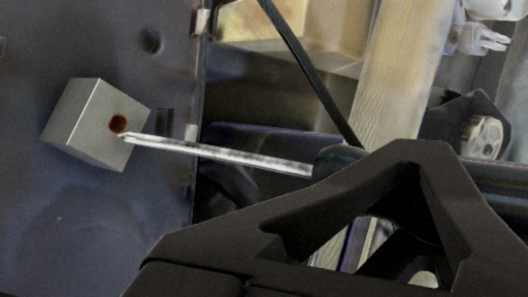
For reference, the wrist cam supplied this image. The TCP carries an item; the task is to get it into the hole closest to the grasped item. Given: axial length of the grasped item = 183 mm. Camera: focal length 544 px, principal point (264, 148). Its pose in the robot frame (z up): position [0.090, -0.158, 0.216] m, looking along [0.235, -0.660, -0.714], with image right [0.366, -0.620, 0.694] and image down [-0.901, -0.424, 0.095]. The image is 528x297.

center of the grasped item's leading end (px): (118, 135)
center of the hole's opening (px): (117, 123)
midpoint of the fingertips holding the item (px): (428, 185)
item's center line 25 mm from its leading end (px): (167, 143)
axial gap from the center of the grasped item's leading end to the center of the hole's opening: 2.9 mm
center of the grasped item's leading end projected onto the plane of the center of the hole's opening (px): (114, 134)
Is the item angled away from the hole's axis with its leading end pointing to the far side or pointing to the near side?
near side
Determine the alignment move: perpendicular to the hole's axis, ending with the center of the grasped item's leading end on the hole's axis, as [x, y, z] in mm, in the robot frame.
[4.4, 0.8, 0.0]
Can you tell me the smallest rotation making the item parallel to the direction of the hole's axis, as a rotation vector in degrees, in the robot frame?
[-13, -4, 0]
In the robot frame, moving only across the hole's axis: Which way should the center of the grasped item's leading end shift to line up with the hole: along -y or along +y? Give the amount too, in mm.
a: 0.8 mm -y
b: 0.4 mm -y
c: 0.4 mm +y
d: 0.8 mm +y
d
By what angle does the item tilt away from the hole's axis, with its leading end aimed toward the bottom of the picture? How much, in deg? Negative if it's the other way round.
-1
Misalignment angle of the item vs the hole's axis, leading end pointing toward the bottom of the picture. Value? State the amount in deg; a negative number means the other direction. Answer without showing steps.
-1
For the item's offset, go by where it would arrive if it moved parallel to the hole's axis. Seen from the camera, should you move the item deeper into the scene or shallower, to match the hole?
Deeper
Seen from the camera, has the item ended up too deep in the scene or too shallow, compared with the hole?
Too shallow
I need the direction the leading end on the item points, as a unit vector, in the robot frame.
[-0.07, 0.23, -0.97]
